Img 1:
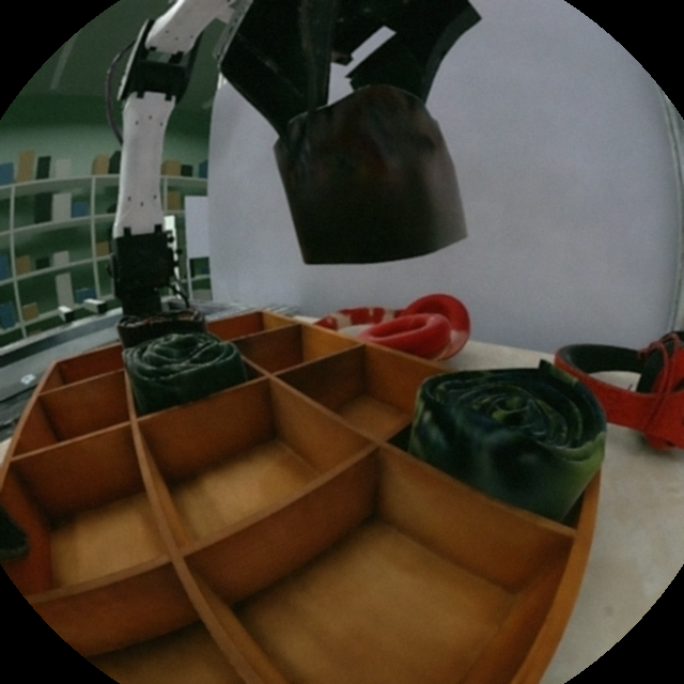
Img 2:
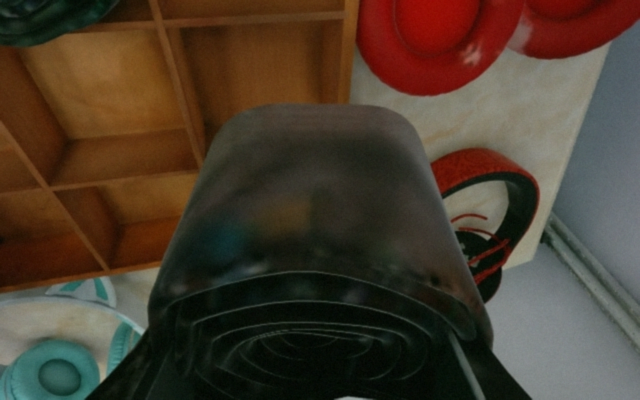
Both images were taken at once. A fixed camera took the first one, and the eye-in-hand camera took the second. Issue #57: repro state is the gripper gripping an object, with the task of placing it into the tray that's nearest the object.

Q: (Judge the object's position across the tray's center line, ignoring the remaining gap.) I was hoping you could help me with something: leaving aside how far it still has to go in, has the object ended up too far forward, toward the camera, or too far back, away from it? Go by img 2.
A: back
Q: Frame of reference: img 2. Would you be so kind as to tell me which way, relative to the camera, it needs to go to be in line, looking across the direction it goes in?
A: Toward the camera
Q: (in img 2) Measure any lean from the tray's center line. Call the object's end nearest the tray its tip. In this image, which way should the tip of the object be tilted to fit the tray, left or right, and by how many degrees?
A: Left, 12 degrees
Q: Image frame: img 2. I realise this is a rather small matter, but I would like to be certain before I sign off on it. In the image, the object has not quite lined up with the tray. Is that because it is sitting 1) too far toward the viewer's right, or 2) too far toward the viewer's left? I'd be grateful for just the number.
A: 1
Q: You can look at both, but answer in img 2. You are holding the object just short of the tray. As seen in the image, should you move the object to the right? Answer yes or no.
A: No
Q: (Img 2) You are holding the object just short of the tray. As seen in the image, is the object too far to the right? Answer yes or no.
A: Yes
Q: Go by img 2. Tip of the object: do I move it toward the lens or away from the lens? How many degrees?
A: Toward the lens, 5°
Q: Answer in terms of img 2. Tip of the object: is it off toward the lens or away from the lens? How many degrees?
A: Away from the lens, 5°
